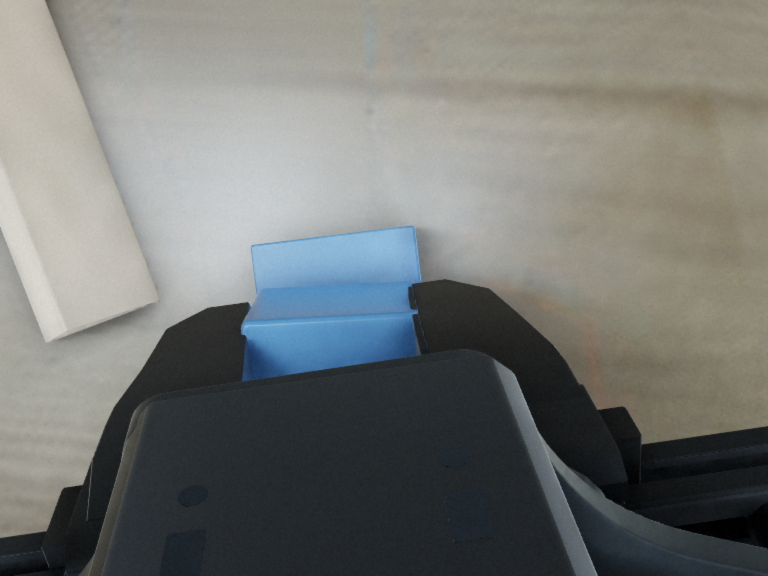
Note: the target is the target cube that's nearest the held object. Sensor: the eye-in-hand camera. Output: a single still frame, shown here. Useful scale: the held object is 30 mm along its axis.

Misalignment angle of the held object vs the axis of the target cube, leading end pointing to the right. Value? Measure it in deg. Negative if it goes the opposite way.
-6
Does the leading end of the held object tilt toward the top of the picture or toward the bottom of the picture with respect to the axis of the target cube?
up
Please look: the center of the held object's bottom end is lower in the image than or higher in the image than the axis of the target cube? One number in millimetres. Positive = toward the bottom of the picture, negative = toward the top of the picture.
7.6
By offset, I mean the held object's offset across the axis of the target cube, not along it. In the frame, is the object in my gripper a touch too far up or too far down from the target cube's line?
down
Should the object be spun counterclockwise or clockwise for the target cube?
Counterclockwise
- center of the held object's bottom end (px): (342, 365)
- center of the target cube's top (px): (342, 319)
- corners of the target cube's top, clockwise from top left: (249, 244), (414, 224), (435, 394), (270, 413)
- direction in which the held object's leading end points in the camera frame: [-0.06, -0.15, 0.99]
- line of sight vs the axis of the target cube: 7 degrees
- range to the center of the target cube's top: 15.5 cm
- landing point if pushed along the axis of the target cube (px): (343, 362)
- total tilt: 8 degrees
